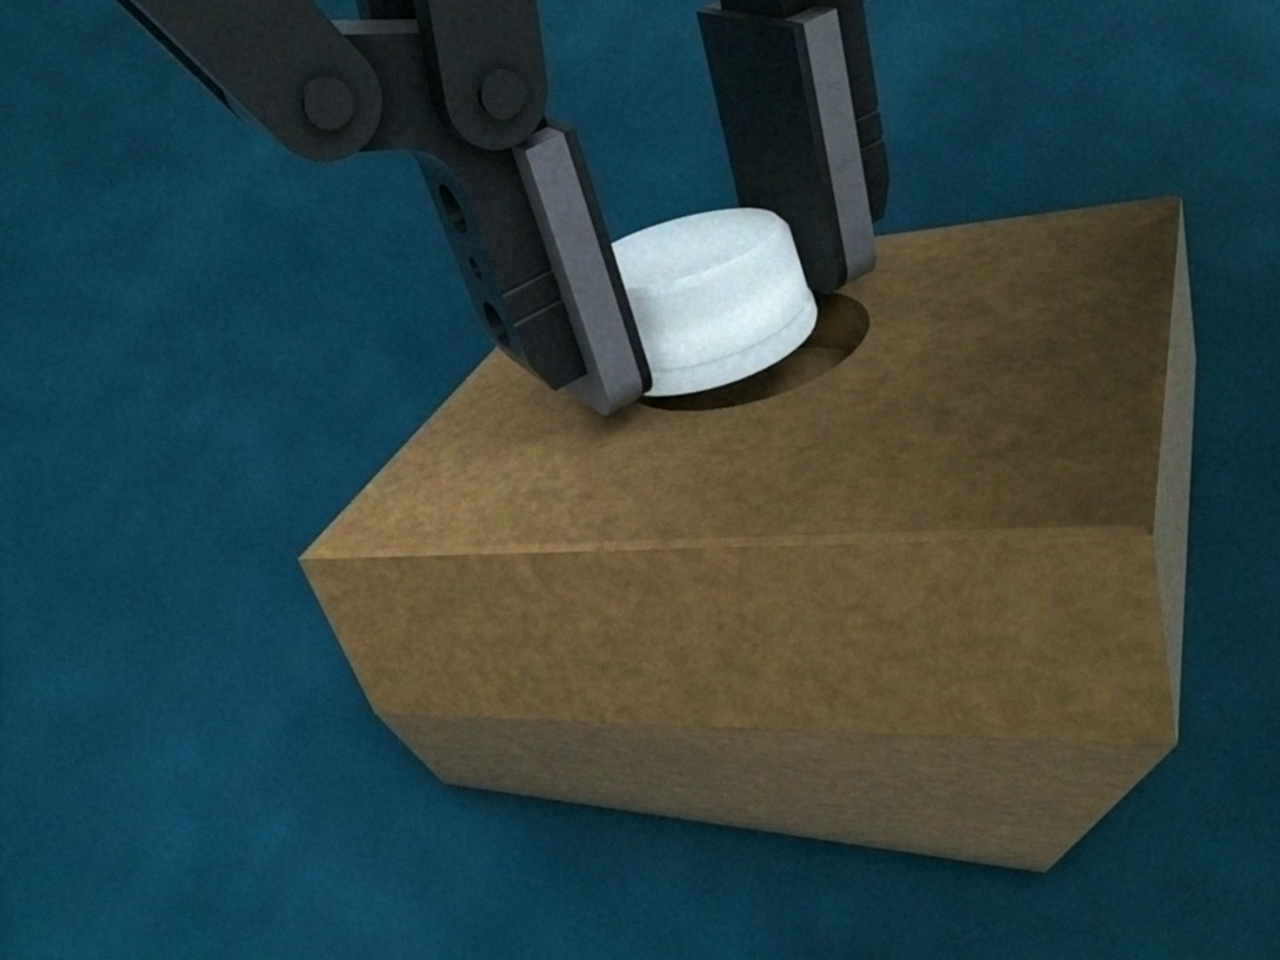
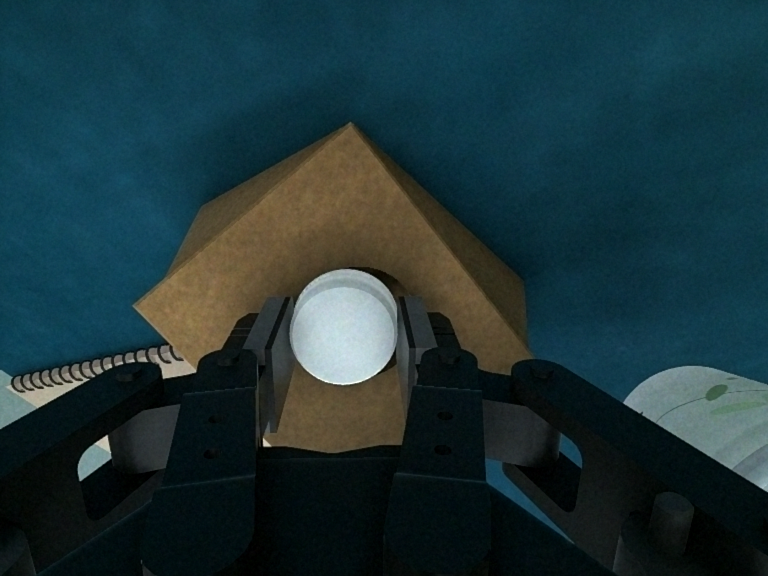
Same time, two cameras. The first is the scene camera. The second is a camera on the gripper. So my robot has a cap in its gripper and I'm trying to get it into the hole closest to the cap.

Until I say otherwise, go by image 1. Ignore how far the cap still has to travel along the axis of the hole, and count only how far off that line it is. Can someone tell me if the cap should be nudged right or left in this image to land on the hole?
It should be nudged right.
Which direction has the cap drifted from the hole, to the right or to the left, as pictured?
It has drifted to the left.
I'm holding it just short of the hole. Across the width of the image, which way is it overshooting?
To the left.
